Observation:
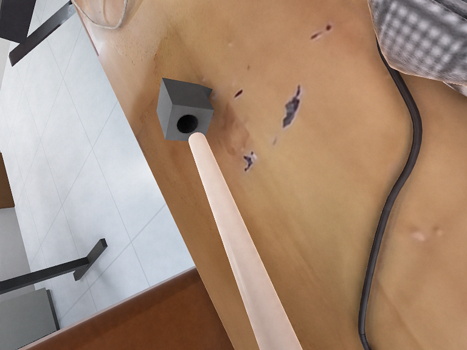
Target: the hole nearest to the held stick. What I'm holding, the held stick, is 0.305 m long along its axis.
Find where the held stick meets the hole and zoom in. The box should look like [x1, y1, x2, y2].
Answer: [140, 110, 240, 210]
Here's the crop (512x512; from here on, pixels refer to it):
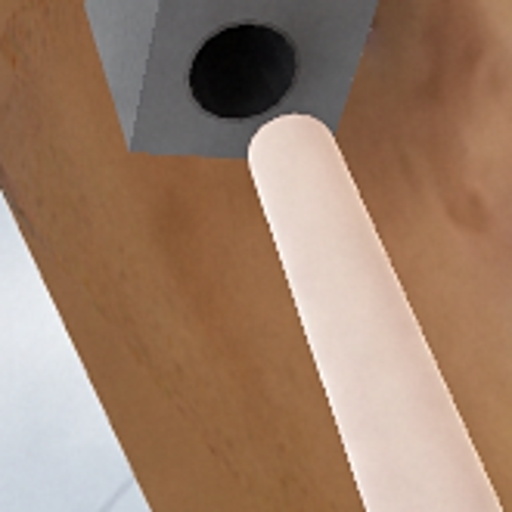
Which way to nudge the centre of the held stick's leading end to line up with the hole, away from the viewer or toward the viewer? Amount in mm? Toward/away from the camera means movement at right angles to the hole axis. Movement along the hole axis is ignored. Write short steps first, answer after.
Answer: Leading end at [291, 153], hole at [243, 73]
Gap along the axis ≈ 15.6 mm
Pushed straight in, it lands at [260, 81]
Its miss has a component of 14.3 px away from the viewer
Scale that way ≈ 6.4 px/mm
Offset = 14.3 / 6.4 = 2.2 mm
Final answer: 2.2 mm toward
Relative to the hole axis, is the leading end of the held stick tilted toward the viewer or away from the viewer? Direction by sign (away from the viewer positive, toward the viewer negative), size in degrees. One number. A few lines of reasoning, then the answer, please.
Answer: If it were straight, the held stick would be seen about 40° from end-on
It's seen about 30° from end-on
Its back end leans 40 - 30 = 10° toward the viewer, so its leading end points away from the viewer
Final answer: 10
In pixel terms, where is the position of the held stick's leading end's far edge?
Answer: [306, 188]
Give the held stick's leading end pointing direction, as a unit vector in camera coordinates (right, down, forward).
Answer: [-0.32, -0.58, 0.75]
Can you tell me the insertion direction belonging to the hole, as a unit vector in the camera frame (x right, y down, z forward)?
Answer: [-0.36, -0.69, 0.63]
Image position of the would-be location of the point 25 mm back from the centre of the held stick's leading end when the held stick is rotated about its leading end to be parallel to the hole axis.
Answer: [352, 289]
